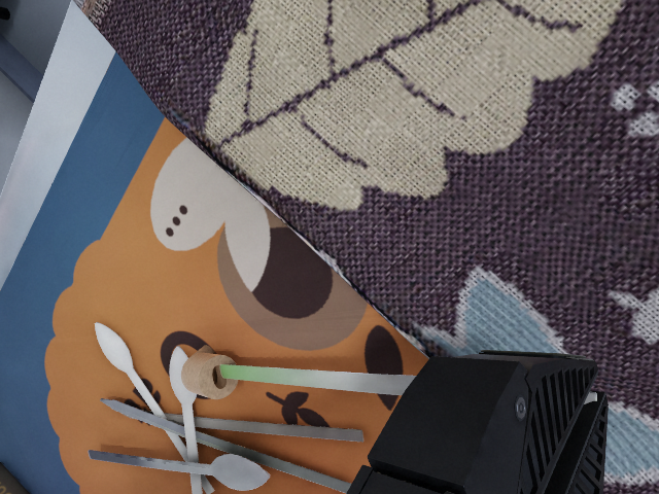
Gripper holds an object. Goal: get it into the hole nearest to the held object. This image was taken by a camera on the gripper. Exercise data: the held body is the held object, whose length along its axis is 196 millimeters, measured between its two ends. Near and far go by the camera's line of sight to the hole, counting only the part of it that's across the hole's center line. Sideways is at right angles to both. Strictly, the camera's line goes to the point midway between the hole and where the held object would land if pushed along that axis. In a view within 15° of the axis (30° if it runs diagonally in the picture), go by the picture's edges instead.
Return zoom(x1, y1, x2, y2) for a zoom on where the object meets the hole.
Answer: zoom(180, 310, 290, 420)
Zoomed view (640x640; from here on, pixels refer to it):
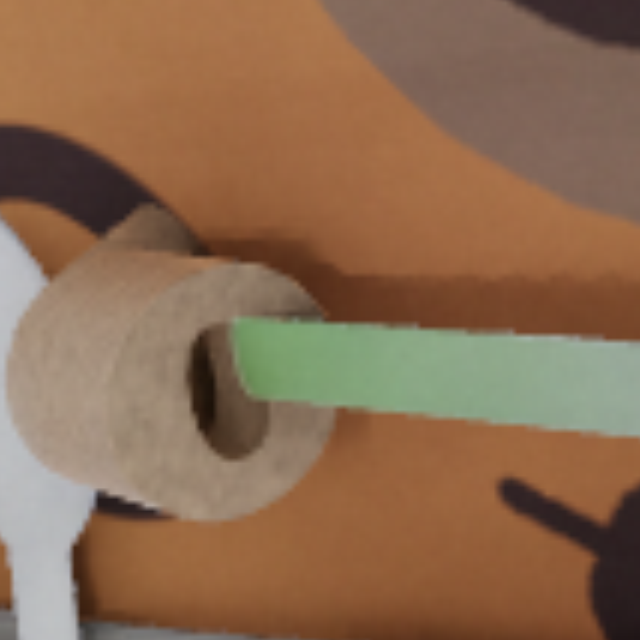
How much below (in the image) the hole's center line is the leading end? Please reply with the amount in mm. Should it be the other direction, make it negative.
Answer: -4
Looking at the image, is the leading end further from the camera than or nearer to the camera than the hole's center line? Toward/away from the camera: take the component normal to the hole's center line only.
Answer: nearer
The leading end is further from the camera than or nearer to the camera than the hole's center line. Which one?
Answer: nearer
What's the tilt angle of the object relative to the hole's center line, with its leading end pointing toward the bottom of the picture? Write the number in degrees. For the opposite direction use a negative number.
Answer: 4
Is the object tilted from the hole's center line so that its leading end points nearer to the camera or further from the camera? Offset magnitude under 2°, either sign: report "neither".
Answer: nearer
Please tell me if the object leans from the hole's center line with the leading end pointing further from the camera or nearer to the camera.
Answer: nearer
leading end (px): (243, 357)
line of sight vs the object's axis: 33°
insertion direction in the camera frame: [-0.59, 0.15, 0.79]
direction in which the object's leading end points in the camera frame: [-0.73, 0.15, 0.67]
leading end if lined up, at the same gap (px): (253, 397)
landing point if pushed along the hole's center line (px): (218, 352)
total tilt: 10°
